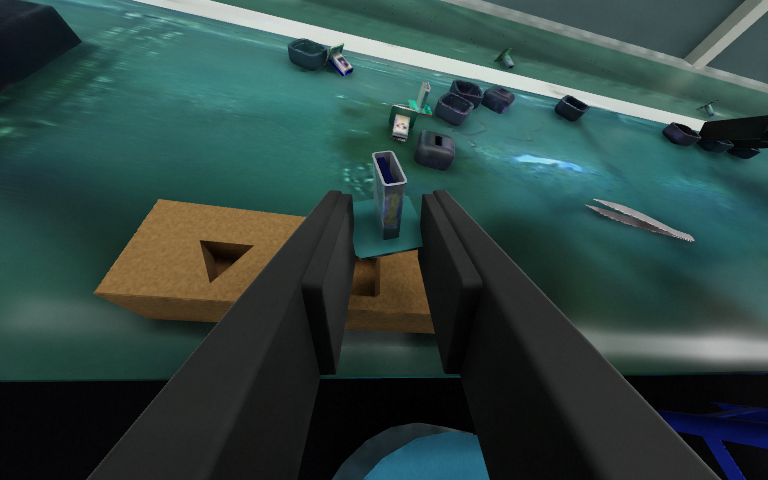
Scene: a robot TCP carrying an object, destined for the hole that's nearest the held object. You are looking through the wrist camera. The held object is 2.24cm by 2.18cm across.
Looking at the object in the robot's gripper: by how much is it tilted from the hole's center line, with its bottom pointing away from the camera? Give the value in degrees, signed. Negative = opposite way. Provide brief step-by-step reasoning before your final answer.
Bottom at (384, 228)
20 mm back along its center line: (386, 176)
If it were straight, that would be at (400, 181)
The difference has a component of 2.4 px away from the camera
At about 2.7 px/mm, that's 2.4 / 2.7 = 0.9 mm
Its back end leans asin(0.9 / 20) = 3° that way, so its bottom points towards the camera
Answer: -3
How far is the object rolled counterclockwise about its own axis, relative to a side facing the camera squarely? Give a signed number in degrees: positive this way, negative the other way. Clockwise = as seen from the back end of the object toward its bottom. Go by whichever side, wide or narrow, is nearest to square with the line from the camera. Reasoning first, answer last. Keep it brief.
Across its bottom, its midline runs from (350, 234) to (417, 222)
Square to the camera, that would run from (350, 226) to (419, 229)
So it's rolled about 16° counterclockwise
Answer: 16
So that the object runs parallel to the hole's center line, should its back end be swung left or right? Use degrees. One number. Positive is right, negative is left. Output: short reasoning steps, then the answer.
Bottom at (384, 228)
20 mm back along its center line: (386, 176)
If it were straight, that would be at (400, 181)
The difference has a component of 14.3 px left
At about 3.98 px/mm, that's 14.3 / 3.98 = 3.6 mm
Its back end leans asin(3.6 / 20) = 10° that way, so its bottom points right
Answer: 10
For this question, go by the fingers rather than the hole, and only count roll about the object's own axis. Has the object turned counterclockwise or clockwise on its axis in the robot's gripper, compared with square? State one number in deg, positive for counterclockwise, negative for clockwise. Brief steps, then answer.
Across its bottom, its midline runs from (350, 234) to (417, 222)
Square in the fingers, that would run from (350, 227) to (418, 228)
So it's rolled about 14° counterclockwise
Answer: 14
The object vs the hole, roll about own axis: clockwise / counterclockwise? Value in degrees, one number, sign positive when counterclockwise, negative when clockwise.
14
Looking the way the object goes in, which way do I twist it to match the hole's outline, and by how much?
Clockwise, 14°
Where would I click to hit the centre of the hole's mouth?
(353, 267)
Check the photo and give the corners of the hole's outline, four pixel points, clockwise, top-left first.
(328, 240), (380, 246), (379, 297), (320, 292)
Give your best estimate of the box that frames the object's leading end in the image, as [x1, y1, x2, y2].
[345, 199, 429, 264]
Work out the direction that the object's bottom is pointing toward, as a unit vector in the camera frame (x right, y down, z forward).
[-0.02, 0.61, 0.79]
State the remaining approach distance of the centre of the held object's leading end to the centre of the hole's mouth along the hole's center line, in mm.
30.3 mm
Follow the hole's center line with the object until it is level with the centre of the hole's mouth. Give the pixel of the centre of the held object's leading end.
(370, 269)
